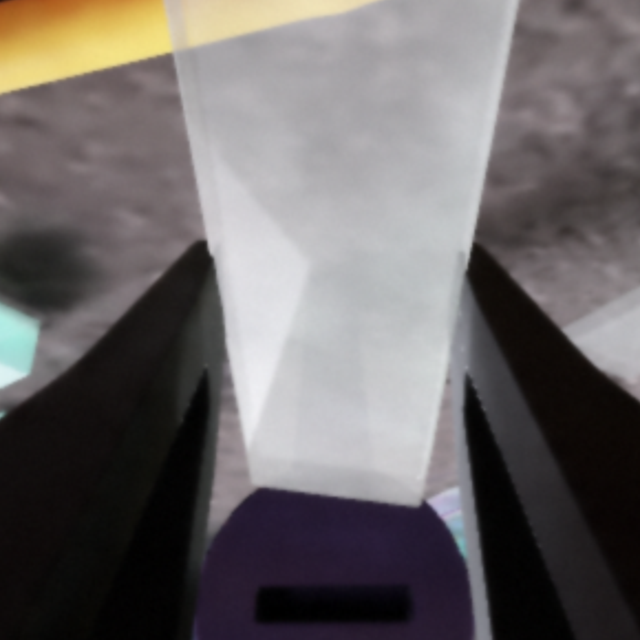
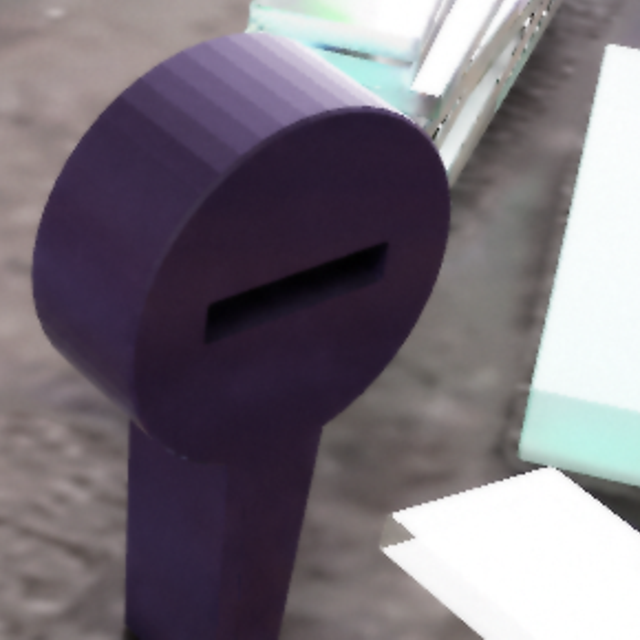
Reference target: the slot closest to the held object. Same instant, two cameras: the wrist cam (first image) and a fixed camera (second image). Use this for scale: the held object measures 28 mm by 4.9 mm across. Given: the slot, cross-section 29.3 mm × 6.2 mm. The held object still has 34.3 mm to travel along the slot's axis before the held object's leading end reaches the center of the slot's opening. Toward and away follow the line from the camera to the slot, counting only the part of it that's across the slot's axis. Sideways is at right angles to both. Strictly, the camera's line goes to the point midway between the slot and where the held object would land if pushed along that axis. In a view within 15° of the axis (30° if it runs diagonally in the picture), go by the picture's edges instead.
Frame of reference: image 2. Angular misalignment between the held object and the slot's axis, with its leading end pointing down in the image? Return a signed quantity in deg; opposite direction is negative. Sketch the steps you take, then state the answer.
Leading end at [465, 504]
20 mm back along its center line: [584, 601]
If it were straight, that would be at [583, 602]
The difference has a component of 1.5 px up in the image
At about 8.8 px/mm, that's 1.5 / 8.8 = 0.2 mm
Its back end leans asin(0.2 / 20) = 1° that way, so its leading end points down in the image
Answer: 1
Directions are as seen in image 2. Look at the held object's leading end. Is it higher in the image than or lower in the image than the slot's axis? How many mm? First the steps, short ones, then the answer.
Leading end at [465, 504], slot at [297, 292]
Gap along the axis ≈ 34.3 mm
Pushed straight in, it lands at [286, 355]
Its miss has a component of 56.8 px down in the image
Scale that way ≈ 7.87 px/mm
Offset = 56.8 / 7.87 = 7.2 mm
Answer: 7.2 mm lower
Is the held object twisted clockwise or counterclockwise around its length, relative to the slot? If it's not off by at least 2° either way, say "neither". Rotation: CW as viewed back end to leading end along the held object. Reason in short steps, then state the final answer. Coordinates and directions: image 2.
Across its leading end, its midline runs from [460, 521] to [470, 487]
Matched to the slot, that would run from [462, 520] to [468, 488]
So it's rolled about 8° clockwise
Answer: Clockwise
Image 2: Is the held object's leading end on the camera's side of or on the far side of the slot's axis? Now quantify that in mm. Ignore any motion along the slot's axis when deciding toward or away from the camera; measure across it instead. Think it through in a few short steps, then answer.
Image 2: leading end at [465, 504], slot at [297, 292]
Image 1: leading end at [337, 482], slot at [334, 603]
Let g be the gap along the axis, d the offset away from image 2's camera, and s the offset downward in image 2
s ≈ 7.2 mm
In image 2 it looks 31.3 mm out along the axis: 0.8 g + 0.61 d - 0.01 s = 31.3
In image 1 it looks 0.2 mm across the axis (right is positive): -0.72 d + 0.69 s = 0.2
Solving: g = 34.2 mm, d = 6.6 mm
Answer: 6.6 mm to the far side
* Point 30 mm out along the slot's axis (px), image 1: [335, 553]
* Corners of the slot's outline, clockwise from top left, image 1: [255, 586], [412, 584], [414, 621], [254, 623]
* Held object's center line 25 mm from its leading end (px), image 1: [337, 421]
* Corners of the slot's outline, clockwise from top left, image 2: [208, 304], [388, 240], [382, 280], [203, 345]
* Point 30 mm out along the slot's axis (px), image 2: [456, 418]
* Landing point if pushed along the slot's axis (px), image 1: [336, 547]
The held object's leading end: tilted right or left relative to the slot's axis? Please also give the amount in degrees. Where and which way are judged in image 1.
0°
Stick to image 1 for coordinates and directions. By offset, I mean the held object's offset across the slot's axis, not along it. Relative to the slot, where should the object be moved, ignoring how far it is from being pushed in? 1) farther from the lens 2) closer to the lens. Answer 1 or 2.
2
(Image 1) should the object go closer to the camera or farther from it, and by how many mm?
closer to the camera, 9.8 mm
